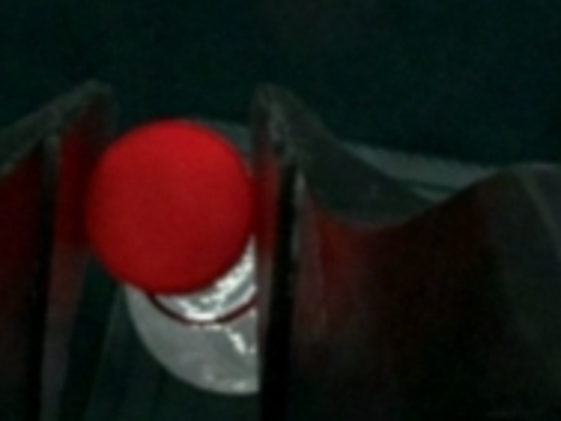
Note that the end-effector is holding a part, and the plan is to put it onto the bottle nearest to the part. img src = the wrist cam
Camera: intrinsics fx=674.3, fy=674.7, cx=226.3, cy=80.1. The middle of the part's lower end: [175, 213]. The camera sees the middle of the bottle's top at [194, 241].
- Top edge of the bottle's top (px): [196, 179]
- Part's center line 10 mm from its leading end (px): [170, 206]
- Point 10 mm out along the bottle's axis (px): [186, 232]
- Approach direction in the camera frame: [0.11, 0.37, 0.92]
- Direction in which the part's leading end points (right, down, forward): [0.01, 0.31, 0.95]
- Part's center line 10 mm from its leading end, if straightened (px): [165, 203]
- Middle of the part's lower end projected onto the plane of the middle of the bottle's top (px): [178, 216]

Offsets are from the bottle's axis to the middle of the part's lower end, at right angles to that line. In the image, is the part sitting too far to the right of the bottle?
No

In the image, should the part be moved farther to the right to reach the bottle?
Yes

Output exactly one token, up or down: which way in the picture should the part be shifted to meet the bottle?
down

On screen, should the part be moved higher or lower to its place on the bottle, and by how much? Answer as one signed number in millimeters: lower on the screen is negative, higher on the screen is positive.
-4.9 mm

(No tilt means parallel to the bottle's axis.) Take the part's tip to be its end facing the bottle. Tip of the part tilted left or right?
Left

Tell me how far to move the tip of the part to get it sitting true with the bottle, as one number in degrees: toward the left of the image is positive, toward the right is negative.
-6°

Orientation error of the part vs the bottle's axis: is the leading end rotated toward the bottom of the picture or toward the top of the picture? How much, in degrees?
4 degrees up
